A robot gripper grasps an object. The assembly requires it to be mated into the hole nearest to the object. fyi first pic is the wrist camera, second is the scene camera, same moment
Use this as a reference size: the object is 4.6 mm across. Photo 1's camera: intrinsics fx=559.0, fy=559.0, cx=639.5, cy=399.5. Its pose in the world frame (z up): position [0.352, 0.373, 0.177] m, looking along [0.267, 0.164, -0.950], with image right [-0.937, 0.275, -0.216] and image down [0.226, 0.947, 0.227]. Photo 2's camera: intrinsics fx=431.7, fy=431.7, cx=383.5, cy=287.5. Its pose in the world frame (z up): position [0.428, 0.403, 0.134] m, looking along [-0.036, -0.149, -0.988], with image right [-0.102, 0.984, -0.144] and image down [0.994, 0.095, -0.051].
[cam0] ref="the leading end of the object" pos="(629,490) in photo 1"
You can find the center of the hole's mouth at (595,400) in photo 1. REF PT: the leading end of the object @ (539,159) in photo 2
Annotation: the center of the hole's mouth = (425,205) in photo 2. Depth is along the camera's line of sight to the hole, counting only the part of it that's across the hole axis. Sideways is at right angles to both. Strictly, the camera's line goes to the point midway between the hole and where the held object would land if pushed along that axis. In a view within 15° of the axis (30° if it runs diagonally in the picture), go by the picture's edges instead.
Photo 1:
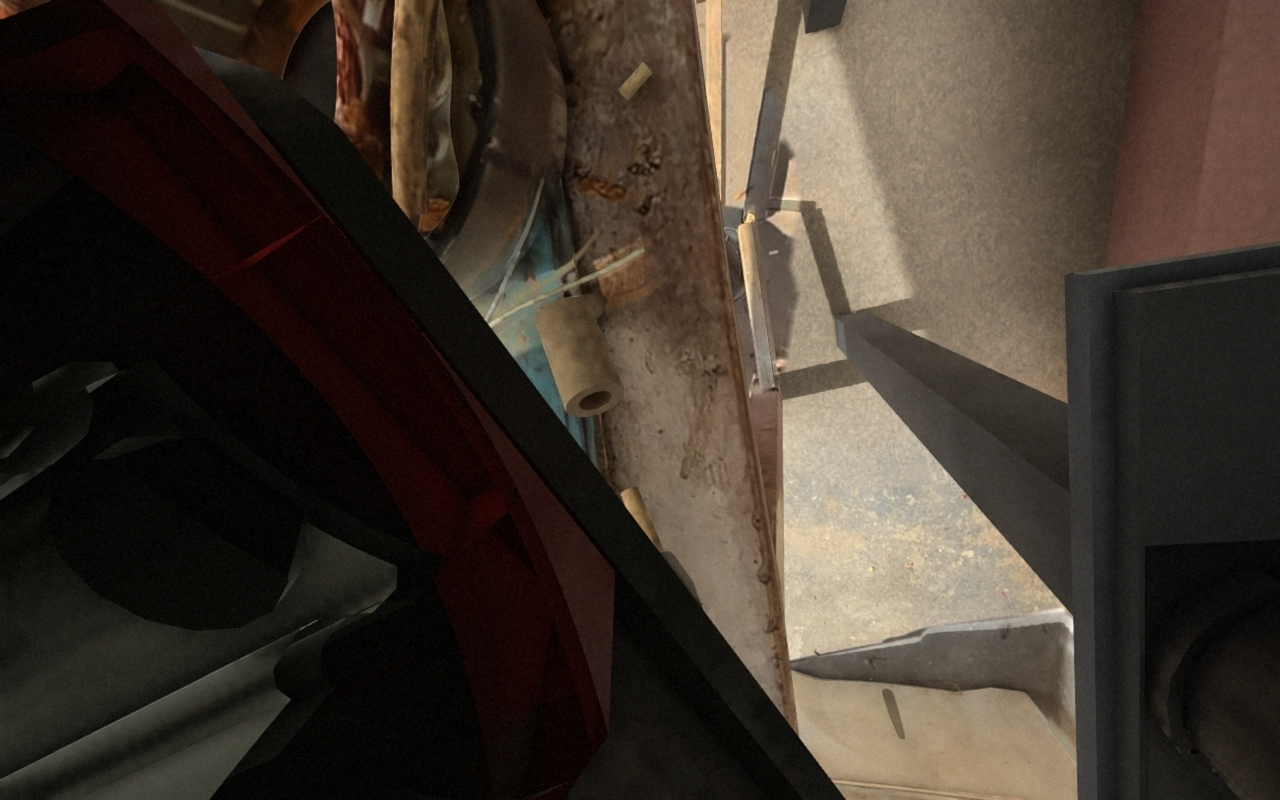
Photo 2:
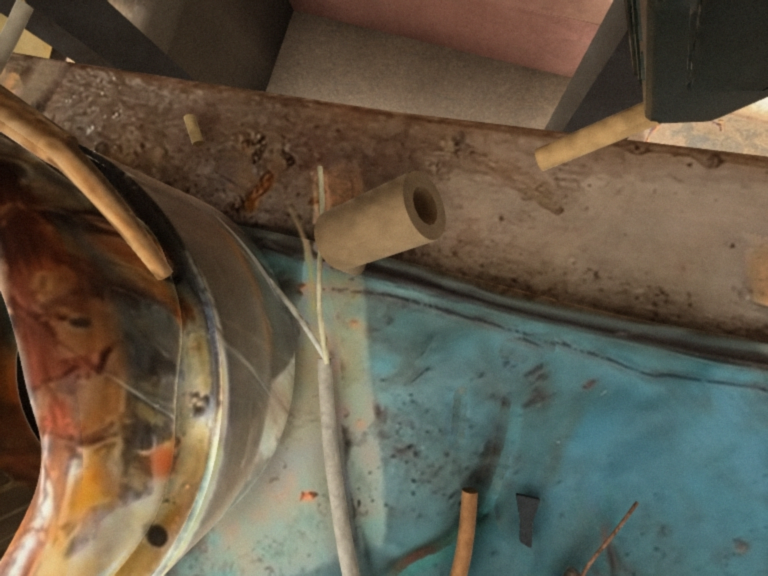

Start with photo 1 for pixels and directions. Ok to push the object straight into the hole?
Yes. It's lined up and straight, so slide it straight in.
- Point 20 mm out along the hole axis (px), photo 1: (619,465)
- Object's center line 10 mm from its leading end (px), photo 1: (644,527)
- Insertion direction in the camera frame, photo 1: [-0.35, -0.83, 0.43]
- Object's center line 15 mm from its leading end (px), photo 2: (624,124)
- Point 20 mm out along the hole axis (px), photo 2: (504,174)
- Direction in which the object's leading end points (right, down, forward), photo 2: [-0.75, 0.23, 0.62]
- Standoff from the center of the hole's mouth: 27.5 mm
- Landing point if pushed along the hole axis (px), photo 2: (425,205)
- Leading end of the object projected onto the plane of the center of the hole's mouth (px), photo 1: (595,400)
